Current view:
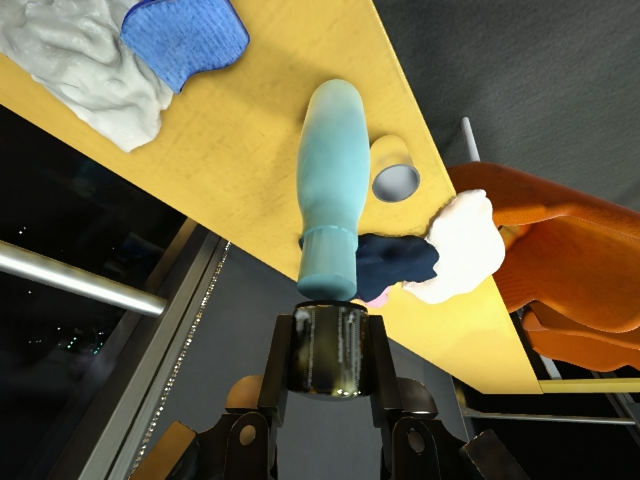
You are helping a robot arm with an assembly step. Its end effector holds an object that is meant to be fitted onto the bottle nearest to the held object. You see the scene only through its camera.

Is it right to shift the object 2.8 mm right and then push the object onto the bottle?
Not yet. That move goes the wrong way. Swing the object's back end 9° closer to the camera, pivoting on its leading end. Shift the object 2.8 mm left. Then guide it straight on.
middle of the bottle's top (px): [326, 290]
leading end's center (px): [330, 309]
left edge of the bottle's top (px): [296, 288]
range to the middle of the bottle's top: 11.8 cm
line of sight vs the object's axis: 76°
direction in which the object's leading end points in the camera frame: [0.06, -0.85, 0.52]

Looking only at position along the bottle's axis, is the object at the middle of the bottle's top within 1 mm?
no
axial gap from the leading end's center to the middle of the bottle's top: 10.6 mm
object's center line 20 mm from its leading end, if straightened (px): [329, 353]
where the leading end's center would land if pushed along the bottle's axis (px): [331, 290]
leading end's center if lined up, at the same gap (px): [325, 309]
